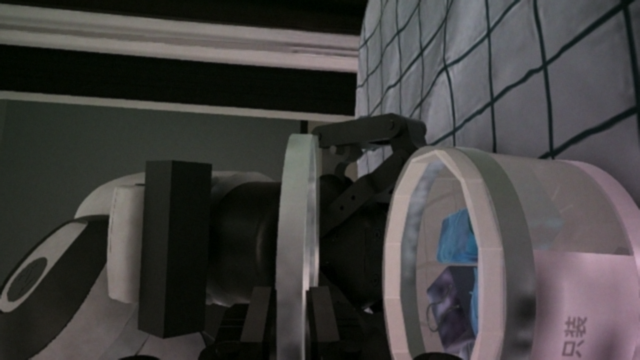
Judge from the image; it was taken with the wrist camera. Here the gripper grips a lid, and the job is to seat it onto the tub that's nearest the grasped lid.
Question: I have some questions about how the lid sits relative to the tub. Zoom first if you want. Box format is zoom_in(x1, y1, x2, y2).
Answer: zoom_in(260, 30, 590, 360)
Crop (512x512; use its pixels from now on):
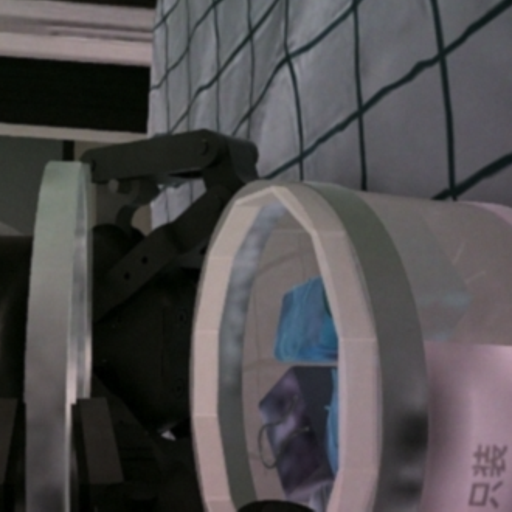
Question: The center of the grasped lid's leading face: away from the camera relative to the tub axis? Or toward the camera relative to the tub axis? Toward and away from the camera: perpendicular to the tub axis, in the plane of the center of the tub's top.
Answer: away
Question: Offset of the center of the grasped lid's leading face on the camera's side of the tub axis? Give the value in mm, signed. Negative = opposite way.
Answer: -7
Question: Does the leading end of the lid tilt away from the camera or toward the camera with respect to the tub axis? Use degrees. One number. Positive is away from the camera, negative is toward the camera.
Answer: -12
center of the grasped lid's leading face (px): x=85, y=375
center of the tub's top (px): x=251, y=381
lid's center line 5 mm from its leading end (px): x=64, y=375
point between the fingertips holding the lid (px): x=47, y=463
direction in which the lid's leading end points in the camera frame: [1.00, 0.02, -0.03]
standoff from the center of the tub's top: 39 mm
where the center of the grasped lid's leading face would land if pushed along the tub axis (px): x=240, y=379
